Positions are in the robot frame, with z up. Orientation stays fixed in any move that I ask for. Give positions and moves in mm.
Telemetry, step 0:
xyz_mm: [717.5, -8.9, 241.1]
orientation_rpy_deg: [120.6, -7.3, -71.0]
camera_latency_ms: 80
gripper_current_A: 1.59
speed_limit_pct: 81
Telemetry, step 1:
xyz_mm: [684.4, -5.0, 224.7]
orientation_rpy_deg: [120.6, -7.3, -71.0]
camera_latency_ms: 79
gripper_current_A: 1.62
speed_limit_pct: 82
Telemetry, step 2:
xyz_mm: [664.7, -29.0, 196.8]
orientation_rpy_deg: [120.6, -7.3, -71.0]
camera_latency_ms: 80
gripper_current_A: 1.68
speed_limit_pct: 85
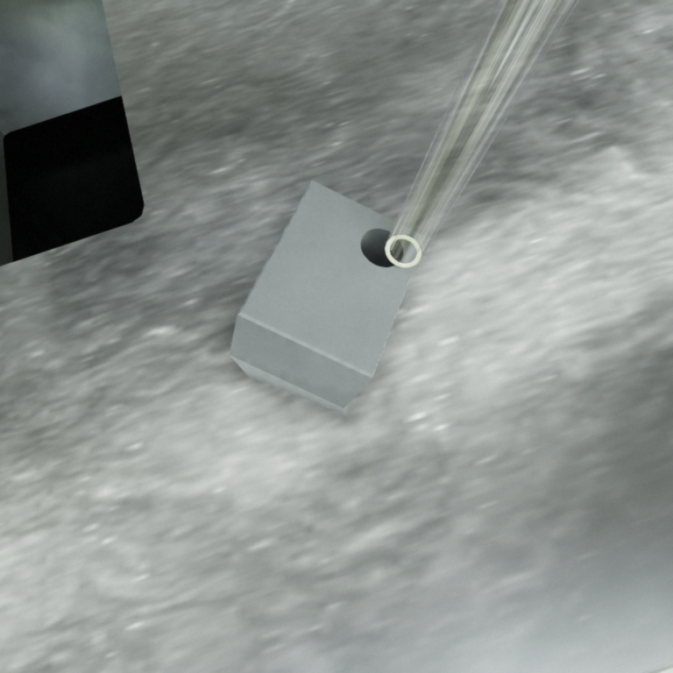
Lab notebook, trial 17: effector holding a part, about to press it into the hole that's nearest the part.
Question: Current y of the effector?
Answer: -29.0

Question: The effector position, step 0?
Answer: [717.5, -8.9, 241.1]

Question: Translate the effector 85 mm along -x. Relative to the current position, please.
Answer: [-85.0, 0.0, 0.0]
